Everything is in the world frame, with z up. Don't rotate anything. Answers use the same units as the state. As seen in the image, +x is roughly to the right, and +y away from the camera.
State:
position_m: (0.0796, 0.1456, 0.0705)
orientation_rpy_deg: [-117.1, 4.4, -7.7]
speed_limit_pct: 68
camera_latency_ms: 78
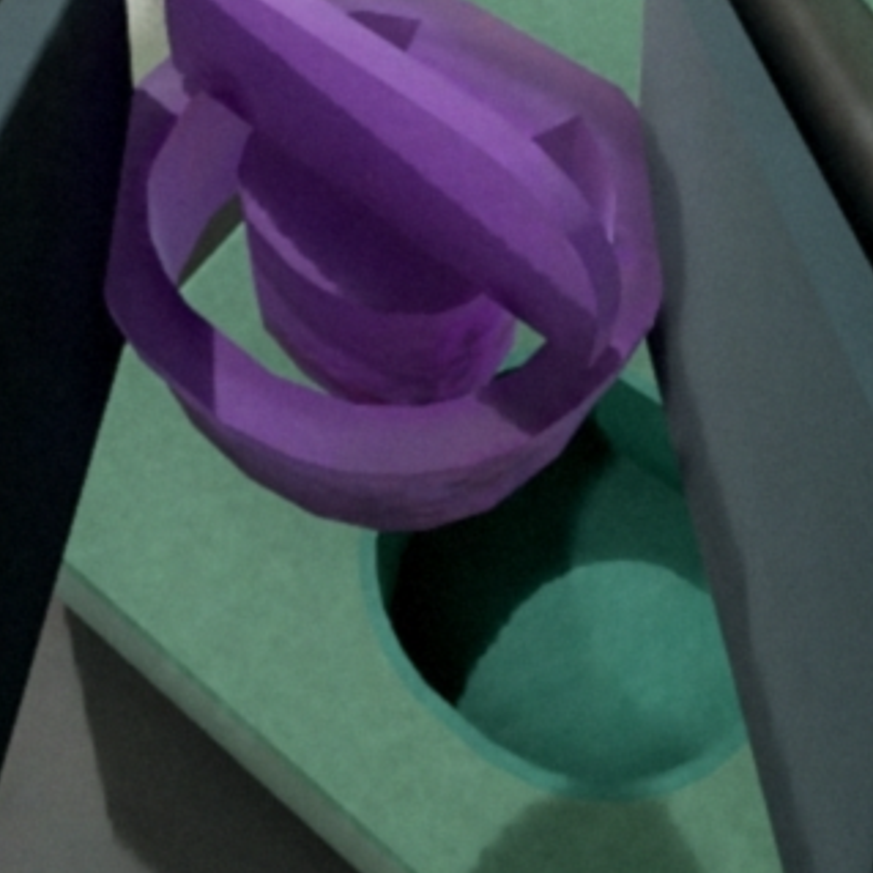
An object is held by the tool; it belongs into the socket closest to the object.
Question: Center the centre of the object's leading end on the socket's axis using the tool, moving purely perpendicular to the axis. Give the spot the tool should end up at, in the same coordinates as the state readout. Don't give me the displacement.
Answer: (0.0909, 0.1427, 0.0705)
